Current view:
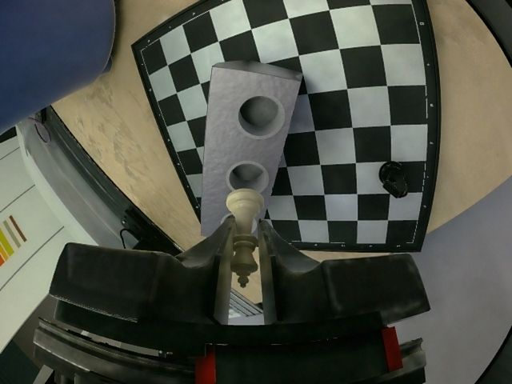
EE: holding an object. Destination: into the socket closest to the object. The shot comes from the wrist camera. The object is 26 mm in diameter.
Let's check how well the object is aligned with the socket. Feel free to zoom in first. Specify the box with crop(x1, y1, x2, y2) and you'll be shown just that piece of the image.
crop(130, 140, 330, 340)
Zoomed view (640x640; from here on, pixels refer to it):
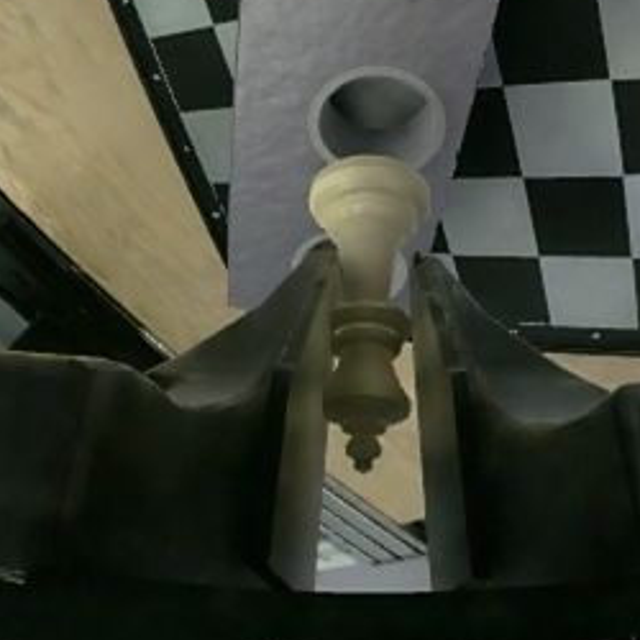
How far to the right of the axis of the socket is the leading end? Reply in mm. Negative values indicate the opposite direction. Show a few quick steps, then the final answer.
Leading end at [370, 194], socket at [376, 126]
Gap along the axis ≈ 25.6 mm
Pushed straight in, it lands at [372, 126]
Its miss has a component of 3.9 px to the left
Scale that way ≈ 4.09 px/mm
Offset = 3.9 / 4.09 = 1.0 mm
So: -1.0
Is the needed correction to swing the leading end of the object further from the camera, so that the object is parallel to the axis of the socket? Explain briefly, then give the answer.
If it were straight, the object would be seen about 40° from end-on
It's seen about 51° from end-on
Its back end leans 51 - 40 = 11° further from the camera, so its leading end points nearer to the camera
So: Yes
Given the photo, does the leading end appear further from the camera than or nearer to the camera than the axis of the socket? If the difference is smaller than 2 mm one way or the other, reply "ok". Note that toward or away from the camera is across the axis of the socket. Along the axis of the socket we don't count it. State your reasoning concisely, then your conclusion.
Leading end at [370, 194], socket at [376, 126]
Gap along the axis ≈ 25.6 mm
Pushed straight in, it lands at [372, 126]
Its miss has a component of 1.0 px further from the camera
Scale that way ≈ 3.35 px/mm
Offset = 1.0 / 3.35 = 0.3 mm
So: ok
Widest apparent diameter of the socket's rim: 118 px
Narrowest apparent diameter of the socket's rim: 96 px
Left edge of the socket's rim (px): [318, 123]
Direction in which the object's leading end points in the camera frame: [-0.01, -0.75, 0.67]
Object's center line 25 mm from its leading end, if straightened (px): [366, 279]
